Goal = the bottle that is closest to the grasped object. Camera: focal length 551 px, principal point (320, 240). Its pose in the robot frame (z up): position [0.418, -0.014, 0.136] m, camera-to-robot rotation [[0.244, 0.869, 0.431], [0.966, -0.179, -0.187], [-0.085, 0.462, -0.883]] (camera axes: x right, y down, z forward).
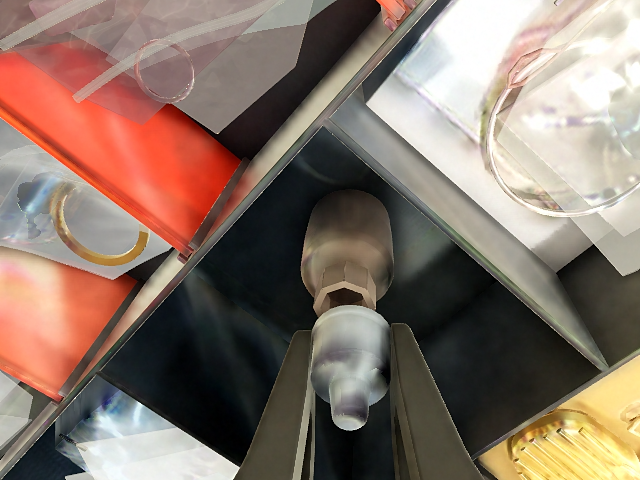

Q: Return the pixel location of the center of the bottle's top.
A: (344, 307)
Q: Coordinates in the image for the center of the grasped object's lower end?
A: (352, 335)
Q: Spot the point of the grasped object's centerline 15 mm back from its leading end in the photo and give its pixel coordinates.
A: (351, 391)
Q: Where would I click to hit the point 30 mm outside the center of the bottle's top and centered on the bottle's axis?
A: (335, 416)
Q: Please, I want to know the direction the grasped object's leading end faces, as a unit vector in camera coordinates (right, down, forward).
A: [0.07, -0.55, 0.83]
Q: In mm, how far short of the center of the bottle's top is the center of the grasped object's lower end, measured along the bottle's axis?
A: 1.2 mm
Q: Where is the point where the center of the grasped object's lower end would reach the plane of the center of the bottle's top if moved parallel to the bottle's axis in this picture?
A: (352, 332)
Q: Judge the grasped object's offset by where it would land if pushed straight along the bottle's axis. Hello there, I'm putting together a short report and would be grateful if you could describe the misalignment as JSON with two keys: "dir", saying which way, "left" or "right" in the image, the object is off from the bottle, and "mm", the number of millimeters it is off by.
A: {"dir": "right", "mm": 2.1}
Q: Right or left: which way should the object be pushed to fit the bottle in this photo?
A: It should be pushed to the left.
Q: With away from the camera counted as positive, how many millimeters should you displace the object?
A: -5.9 mm
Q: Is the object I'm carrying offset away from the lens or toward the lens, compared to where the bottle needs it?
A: It's offset away from the lens.
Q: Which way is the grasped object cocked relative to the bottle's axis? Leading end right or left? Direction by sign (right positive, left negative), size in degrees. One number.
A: -1
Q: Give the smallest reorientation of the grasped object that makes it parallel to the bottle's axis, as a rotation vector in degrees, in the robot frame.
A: [0, -6, 0]
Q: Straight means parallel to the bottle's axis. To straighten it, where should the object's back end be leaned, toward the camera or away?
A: It should be leaned toward the camera.
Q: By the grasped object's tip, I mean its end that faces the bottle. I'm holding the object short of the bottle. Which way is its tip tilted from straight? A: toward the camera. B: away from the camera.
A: A
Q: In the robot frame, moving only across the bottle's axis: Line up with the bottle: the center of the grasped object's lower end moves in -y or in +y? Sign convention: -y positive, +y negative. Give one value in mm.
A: +0.4
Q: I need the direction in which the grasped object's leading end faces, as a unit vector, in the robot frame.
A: [-0.10, 0.01, -1.00]
